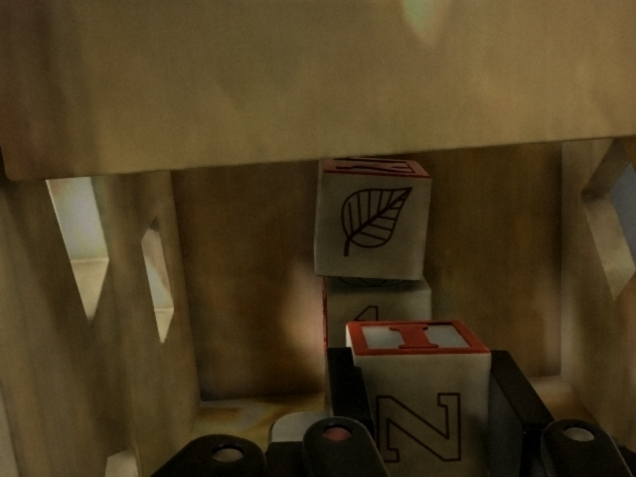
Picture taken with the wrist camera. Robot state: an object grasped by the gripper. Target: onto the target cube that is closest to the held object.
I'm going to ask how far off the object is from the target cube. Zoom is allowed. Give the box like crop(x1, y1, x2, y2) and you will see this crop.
crop(230, 220, 470, 460)
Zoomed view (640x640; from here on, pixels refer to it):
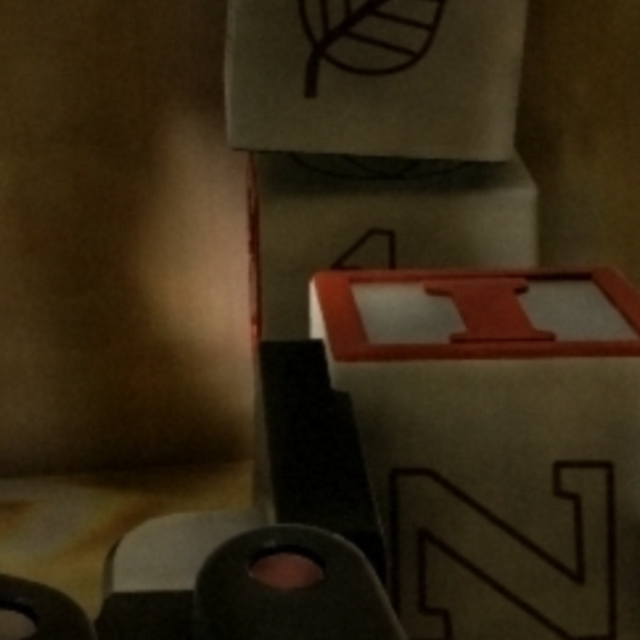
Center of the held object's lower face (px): (464, 423)
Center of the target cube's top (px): (398, 325)
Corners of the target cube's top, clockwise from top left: (252, 196), (543, 187), (539, 449), (258, 458)
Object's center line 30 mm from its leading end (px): (516, 539)
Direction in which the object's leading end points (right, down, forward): [-0.03, -0.13, 0.99]
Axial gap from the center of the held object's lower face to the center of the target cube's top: 2.32 cm
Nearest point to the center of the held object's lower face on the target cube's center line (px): (422, 418)
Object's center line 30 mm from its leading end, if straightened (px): (511, 583)
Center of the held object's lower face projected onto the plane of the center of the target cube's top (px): (436, 330)

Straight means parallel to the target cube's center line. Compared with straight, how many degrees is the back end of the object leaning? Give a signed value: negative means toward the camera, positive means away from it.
-6.8°

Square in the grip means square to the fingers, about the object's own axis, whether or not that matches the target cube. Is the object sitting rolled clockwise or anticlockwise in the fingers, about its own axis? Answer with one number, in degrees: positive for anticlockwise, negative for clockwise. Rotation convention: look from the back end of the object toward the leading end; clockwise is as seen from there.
1.5

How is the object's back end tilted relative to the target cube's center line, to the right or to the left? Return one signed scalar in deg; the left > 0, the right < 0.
-2.5

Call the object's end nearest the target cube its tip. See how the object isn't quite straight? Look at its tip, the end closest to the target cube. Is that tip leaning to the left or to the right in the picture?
Left

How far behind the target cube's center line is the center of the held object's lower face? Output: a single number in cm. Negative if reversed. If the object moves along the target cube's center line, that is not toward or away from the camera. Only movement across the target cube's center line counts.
0.16

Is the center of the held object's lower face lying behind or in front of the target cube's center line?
Behind

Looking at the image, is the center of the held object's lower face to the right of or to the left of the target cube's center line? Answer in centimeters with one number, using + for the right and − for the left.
0.37

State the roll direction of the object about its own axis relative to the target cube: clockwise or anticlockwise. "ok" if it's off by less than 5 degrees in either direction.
ok
